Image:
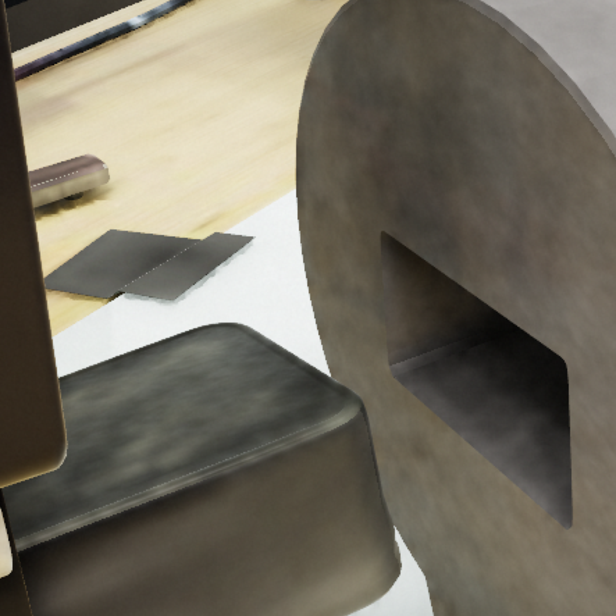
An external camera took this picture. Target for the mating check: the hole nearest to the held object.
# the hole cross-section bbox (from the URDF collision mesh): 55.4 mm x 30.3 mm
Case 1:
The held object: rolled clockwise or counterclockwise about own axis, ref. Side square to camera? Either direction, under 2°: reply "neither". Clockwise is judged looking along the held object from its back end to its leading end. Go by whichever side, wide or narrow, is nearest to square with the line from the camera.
clockwise

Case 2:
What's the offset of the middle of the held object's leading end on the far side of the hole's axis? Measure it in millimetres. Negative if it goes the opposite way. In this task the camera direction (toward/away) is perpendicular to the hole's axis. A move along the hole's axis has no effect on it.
1

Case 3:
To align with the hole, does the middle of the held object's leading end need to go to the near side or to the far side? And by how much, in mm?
1 mm to the near side

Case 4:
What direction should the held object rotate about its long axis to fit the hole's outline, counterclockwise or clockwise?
clockwise

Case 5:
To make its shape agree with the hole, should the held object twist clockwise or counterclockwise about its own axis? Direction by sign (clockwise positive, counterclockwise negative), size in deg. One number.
10

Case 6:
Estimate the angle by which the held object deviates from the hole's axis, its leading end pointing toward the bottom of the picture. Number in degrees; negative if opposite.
-1

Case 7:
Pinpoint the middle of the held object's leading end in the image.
(323, 435)

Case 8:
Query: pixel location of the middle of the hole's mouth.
(467, 369)

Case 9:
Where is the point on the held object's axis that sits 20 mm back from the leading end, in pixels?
(206, 482)

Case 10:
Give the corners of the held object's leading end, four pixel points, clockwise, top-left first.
(246, 316), (379, 398), (412, 572), (279, 464)

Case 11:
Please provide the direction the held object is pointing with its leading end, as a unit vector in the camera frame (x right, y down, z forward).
[0.87, -0.32, 0.38]

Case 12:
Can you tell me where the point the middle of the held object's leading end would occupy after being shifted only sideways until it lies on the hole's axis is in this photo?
(321, 424)

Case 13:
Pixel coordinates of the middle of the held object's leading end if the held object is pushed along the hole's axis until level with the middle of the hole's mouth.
(469, 379)

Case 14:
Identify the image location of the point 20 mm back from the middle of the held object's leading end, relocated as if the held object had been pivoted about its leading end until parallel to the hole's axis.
(204, 480)
